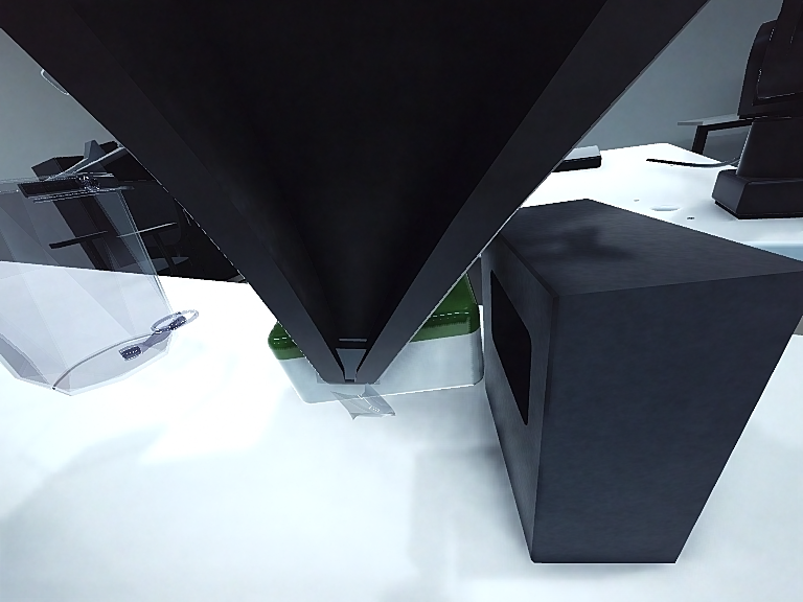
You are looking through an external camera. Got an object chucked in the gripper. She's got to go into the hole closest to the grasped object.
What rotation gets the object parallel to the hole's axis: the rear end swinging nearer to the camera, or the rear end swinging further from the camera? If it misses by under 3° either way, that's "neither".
neither
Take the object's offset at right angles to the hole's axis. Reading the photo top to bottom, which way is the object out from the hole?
Toward the top
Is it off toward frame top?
Yes
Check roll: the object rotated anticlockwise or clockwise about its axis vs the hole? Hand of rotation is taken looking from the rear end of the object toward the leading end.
Clockwise
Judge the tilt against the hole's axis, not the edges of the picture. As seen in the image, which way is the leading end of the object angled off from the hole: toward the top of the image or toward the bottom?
top
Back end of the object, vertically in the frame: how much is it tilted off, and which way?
3°, down
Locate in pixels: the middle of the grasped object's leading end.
(470, 305)
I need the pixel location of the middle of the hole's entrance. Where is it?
(506, 337)
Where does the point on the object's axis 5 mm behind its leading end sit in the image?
(450, 308)
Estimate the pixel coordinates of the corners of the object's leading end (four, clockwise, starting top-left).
(457, 239), (481, 309), (486, 385), (464, 302)
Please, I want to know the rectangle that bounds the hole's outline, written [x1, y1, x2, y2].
[490, 267, 532, 432]
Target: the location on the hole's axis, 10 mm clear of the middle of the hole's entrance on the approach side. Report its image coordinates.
(463, 341)
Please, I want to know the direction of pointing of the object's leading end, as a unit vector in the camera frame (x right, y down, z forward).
[0.98, -0.16, -0.13]
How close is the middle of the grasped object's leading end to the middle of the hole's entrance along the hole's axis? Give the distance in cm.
0.71 cm
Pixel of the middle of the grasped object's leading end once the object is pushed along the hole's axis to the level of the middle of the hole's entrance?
(500, 302)
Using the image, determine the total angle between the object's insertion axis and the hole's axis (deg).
3°
